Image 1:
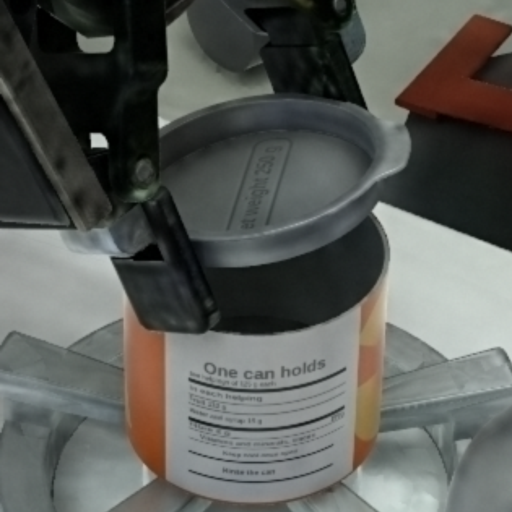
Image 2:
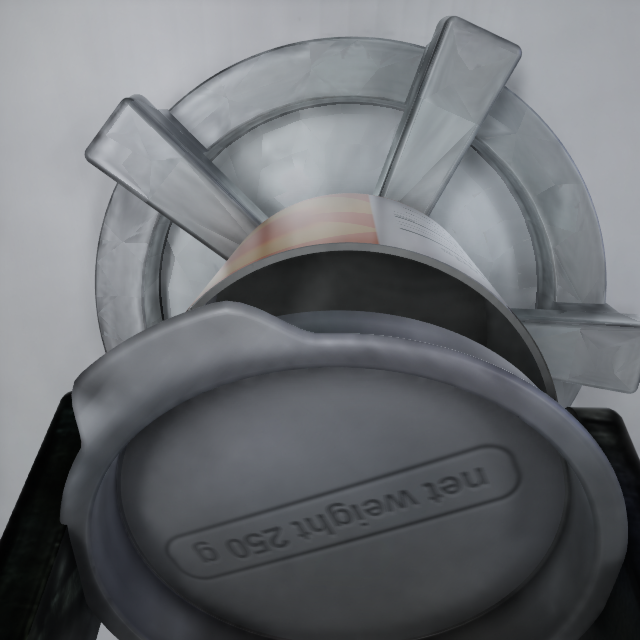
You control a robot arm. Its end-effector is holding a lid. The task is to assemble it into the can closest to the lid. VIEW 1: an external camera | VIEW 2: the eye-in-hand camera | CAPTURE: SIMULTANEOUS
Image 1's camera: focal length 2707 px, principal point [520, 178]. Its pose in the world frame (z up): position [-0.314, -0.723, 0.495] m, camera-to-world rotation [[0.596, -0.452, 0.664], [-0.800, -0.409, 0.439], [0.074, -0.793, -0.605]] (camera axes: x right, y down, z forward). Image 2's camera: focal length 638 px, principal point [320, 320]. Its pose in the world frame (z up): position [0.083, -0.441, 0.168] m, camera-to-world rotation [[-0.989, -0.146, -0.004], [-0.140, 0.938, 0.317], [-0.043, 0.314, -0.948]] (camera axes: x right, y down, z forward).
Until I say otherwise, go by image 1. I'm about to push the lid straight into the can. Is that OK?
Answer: No. Tilt the lid's rear end 11° to the right and 7° toward the viewer, pivoting on its leading end. Move the lid 0.9 mm toward the viewer. Then guide it straight in.
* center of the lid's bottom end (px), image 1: [259, 196]
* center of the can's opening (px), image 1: [256, 250]
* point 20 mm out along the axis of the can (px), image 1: [258, 185]
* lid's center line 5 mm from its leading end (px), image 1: [255, 179]
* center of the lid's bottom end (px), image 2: [339, 508]
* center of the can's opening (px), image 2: [347, 447]
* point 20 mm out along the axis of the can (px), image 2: [347, 527]
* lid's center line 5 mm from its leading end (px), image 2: [339, 539]
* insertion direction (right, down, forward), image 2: [0.04, -0.31, 0.95]
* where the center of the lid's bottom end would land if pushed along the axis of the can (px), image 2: [341, 448]
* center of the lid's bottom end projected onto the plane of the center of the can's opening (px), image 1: [258, 248]
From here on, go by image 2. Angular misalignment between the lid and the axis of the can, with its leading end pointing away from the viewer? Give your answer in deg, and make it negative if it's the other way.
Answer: -13
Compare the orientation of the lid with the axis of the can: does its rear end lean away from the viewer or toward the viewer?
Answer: away
